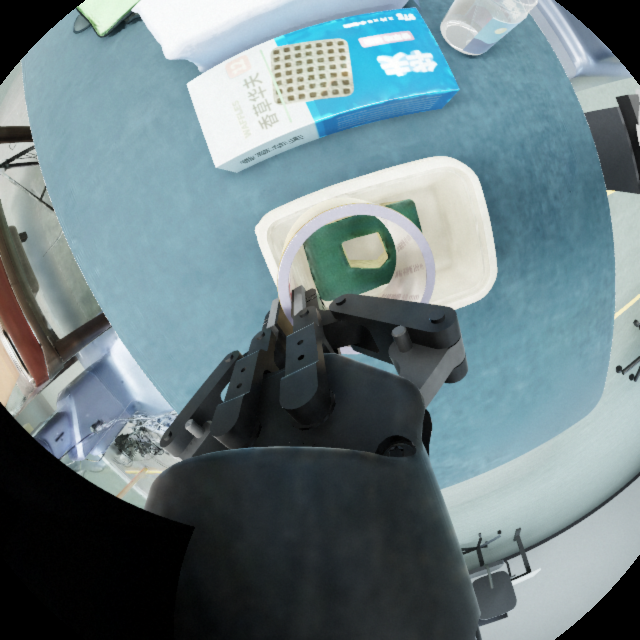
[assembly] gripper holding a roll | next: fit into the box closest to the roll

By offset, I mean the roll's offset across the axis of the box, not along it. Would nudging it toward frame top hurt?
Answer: No

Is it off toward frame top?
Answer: No

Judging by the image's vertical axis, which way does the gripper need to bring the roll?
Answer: Up

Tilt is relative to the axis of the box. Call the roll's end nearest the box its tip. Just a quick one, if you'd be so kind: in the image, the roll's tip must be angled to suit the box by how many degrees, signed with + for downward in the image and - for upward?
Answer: +3.9°

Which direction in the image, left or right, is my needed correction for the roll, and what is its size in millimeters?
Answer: Right, 34 mm

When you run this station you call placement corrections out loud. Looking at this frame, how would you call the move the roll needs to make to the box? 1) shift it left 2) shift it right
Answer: 2

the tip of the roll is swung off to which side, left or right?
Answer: left

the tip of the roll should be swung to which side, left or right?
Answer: right

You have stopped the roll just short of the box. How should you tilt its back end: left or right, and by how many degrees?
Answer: Left, 7.9°
